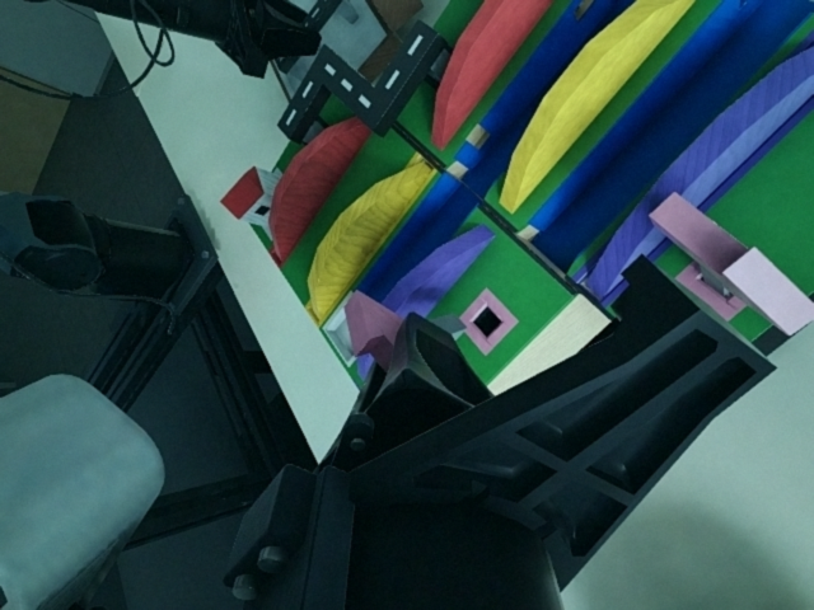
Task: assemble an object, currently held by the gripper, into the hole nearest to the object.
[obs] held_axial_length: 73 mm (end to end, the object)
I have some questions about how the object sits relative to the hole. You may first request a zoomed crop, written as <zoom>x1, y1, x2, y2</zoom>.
<zoom>430, 240, 560, 370</zoom>
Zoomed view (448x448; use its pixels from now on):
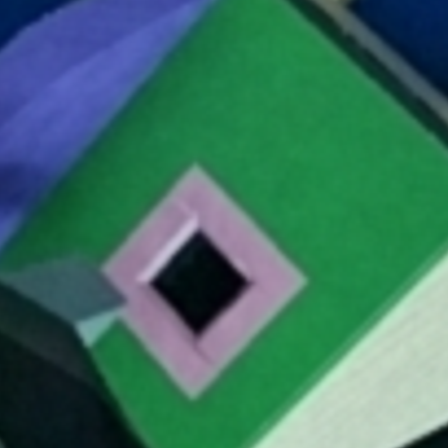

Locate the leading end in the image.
[93, 298]

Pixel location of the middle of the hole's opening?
[194, 281]

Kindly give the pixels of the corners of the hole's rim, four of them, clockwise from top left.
[194, 219], [252, 280], [193, 343], [138, 281]

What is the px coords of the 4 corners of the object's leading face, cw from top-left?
[91, 255], [133, 299], [95, 340], [54, 297]

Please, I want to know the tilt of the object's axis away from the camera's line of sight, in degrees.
26°

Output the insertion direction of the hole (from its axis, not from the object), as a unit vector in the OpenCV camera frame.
[0.57, 0.09, 0.81]

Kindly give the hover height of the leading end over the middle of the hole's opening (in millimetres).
13.9 mm

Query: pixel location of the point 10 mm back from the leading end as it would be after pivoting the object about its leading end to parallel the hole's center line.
[57, 294]

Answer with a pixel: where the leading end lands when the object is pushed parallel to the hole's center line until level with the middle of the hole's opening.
[139, 302]

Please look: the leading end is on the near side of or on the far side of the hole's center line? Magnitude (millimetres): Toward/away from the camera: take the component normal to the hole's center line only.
Far side, 8.3 mm

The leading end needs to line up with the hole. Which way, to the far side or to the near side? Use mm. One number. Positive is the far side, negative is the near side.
-8.3

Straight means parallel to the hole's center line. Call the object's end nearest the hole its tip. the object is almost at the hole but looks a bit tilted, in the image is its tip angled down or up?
its tip is angled up.

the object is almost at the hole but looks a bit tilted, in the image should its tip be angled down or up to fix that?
its tip should be angled down.

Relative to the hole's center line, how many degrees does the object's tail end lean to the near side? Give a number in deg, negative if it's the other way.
+6

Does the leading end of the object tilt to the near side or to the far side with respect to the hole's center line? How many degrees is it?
Far side, 6°

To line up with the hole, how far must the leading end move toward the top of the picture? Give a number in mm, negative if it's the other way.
+3.9

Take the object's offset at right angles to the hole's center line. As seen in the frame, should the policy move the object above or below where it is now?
Above
